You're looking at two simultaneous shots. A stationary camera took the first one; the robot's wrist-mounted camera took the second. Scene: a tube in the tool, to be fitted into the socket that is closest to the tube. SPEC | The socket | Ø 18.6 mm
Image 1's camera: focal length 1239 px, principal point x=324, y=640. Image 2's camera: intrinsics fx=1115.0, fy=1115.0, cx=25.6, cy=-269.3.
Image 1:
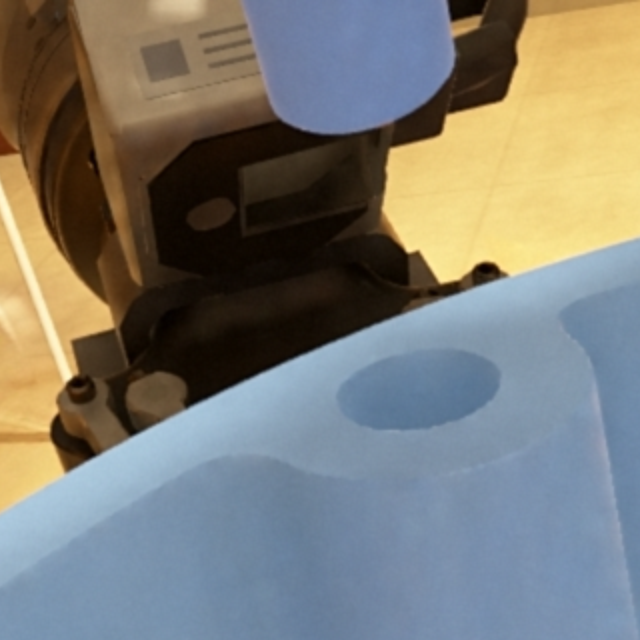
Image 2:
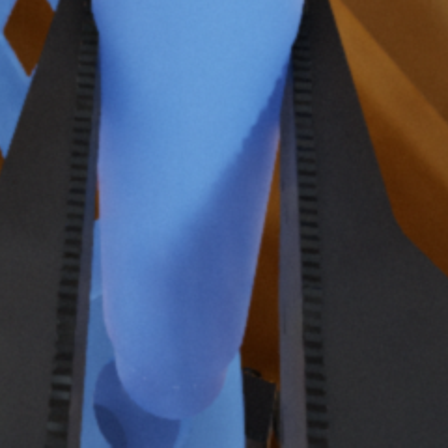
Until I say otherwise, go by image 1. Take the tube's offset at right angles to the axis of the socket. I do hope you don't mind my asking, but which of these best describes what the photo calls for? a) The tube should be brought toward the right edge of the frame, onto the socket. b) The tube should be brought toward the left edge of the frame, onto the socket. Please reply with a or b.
a
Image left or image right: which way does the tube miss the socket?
Image left
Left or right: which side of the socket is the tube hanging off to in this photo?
left
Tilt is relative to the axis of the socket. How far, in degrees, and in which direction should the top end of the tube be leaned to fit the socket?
4° to the right
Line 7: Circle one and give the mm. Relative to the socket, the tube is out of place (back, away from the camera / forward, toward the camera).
Forward, toward the camera, 2.2 mm
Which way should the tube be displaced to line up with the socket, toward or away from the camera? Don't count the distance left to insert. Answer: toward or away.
away
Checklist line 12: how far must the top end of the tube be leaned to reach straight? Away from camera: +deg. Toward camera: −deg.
13°
